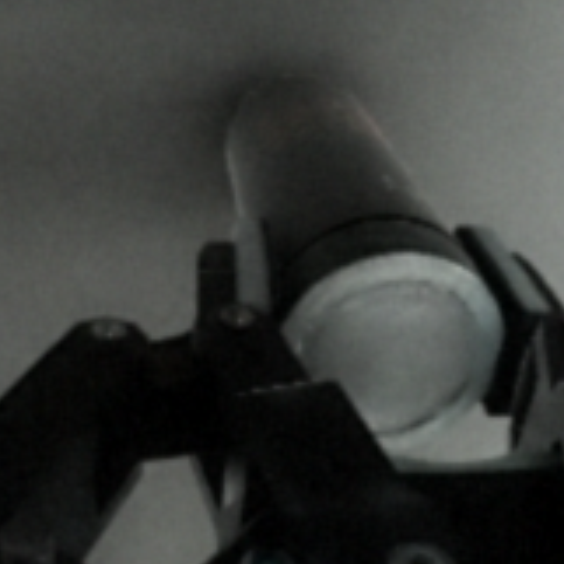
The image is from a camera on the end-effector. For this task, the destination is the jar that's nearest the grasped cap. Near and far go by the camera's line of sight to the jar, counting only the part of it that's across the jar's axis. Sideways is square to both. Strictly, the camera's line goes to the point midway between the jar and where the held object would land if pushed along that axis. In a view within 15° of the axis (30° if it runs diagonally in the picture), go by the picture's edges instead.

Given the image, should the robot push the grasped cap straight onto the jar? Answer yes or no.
Yes. It's lined up and straight, so push it straight on.
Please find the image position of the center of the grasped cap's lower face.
(374, 322)
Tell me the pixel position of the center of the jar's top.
(373, 313)
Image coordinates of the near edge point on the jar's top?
(334, 224)
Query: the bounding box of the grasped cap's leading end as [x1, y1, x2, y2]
[262, 220, 481, 410]
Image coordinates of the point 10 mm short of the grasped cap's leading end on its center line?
(386, 353)
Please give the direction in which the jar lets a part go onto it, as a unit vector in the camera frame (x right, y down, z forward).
[0.00, -0.33, 0.95]
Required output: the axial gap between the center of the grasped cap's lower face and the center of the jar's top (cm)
0.3 cm
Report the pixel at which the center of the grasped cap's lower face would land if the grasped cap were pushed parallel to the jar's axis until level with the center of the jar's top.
(370, 313)
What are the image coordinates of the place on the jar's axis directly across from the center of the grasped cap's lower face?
(376, 322)
